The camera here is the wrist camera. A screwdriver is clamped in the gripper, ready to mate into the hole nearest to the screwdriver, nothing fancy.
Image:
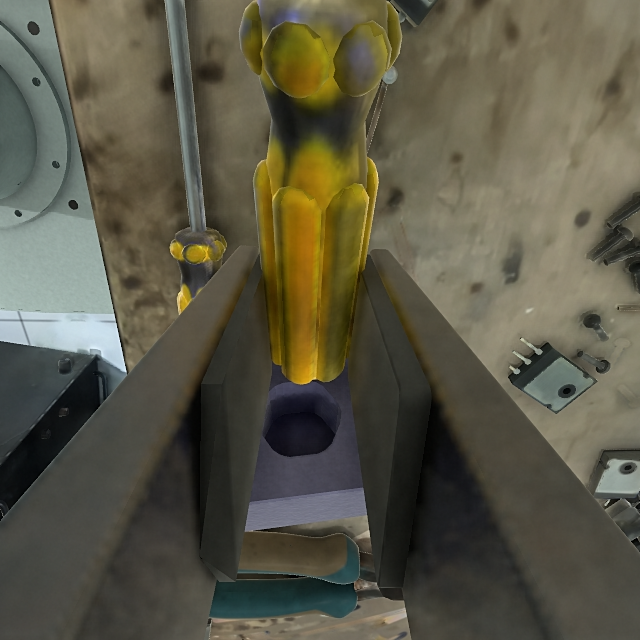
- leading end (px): (310, 357)
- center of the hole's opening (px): (299, 416)
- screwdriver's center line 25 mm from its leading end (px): (312, 281)
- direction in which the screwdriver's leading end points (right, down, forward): [-0.04, 0.64, 0.77]
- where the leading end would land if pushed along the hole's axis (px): (309, 377)
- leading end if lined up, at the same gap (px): (298, 397)
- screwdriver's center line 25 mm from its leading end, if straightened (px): (311, 280)
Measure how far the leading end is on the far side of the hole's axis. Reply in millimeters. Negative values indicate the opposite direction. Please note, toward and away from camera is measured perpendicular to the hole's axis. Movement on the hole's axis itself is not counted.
10.4
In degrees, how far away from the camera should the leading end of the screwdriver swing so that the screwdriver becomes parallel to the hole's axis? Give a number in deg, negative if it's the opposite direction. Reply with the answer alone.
0
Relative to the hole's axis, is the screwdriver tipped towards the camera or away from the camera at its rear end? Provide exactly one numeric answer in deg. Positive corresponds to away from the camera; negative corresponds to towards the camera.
0
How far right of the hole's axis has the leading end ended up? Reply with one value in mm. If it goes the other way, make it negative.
2.5
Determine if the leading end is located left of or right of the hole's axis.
right
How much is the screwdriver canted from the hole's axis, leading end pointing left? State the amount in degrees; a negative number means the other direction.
1
